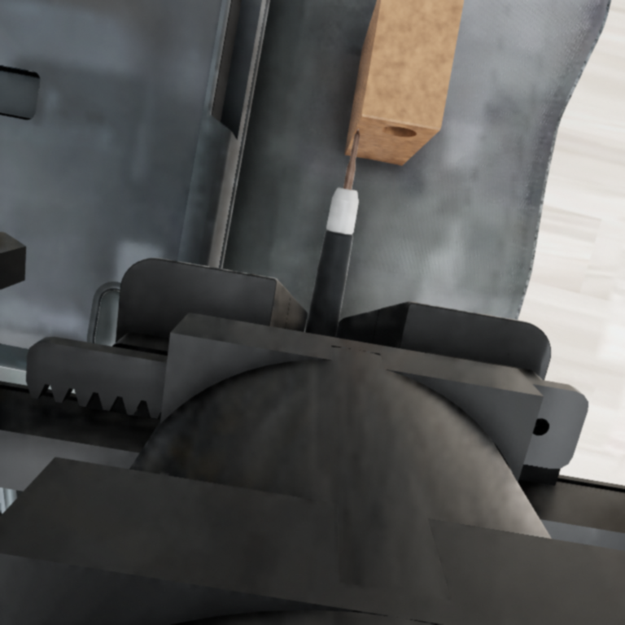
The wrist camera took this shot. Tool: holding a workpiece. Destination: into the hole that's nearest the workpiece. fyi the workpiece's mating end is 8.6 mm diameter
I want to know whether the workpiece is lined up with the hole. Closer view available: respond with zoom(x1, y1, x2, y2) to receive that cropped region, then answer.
zoom(270, 70, 450, 250)
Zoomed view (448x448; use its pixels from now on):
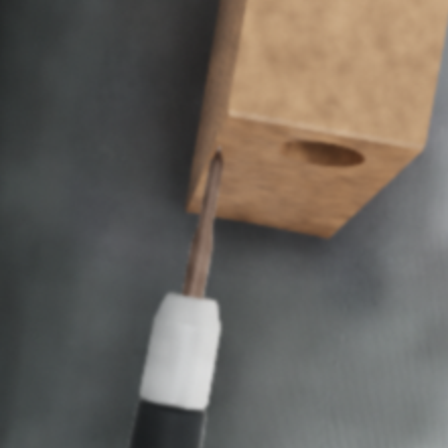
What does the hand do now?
Swing the workpiece's tail end 10° closer to the camera, pivoting on its leading end. Move the workpiece 11 mm right and 2 mm closer to the camera. Then push it straight in.
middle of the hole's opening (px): [321, 154]
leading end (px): [220, 145]
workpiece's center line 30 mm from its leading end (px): [171, 407]
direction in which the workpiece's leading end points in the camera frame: [0.17, -0.95, -0.25]
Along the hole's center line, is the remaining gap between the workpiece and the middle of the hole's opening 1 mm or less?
yes
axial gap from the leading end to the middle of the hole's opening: 0 mm
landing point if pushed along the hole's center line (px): [220, 143]
